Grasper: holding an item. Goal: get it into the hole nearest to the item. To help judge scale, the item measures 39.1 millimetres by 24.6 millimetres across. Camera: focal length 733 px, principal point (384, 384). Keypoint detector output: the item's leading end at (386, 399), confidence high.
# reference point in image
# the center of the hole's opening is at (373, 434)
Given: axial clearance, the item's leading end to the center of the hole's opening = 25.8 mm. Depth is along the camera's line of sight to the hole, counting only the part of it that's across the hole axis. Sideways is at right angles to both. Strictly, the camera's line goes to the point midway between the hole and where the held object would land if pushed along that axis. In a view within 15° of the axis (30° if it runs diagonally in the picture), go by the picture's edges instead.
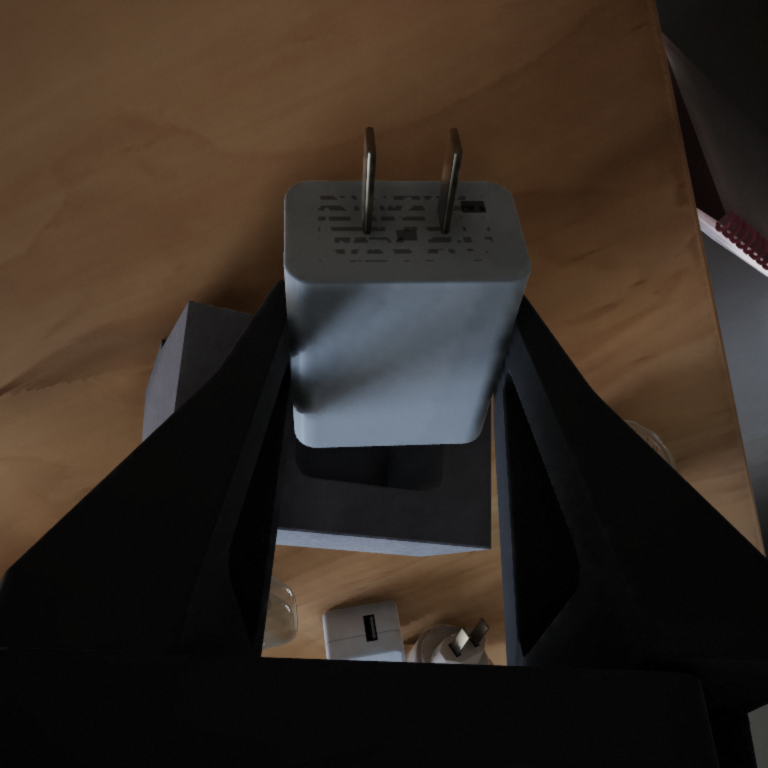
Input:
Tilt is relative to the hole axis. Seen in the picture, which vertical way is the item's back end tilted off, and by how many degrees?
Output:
Up, 28°
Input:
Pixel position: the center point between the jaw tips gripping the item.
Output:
(398, 307)
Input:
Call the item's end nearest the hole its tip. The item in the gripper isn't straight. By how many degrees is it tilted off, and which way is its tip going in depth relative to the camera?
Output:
8°, tip away from the camera
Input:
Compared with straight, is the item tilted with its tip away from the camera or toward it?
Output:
It's tilted with its tip away from the camera.
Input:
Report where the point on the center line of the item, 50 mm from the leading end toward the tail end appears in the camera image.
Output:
(406, 217)
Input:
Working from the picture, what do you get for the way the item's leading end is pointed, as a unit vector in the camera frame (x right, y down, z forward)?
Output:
[-0.06, 0.60, 0.80]
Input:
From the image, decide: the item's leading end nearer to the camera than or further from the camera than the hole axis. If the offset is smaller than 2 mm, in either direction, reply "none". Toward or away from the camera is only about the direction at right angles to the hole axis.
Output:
nearer
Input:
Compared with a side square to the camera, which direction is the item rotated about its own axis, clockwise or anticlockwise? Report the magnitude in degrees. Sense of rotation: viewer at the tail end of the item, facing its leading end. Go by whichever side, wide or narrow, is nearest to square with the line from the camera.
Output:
anticlockwise, 9°
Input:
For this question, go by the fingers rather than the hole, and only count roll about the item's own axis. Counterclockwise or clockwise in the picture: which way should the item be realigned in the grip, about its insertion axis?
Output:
clockwise
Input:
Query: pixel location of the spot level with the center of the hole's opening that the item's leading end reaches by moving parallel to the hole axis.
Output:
(340, 423)
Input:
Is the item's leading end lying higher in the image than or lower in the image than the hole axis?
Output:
higher
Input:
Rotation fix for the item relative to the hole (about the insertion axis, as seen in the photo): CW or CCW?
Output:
CW
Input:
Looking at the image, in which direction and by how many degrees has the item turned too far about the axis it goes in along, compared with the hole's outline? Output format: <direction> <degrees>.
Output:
counterclockwise 2
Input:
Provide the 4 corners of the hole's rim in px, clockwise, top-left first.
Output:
(302, 372), (444, 398), (442, 493), (293, 475)
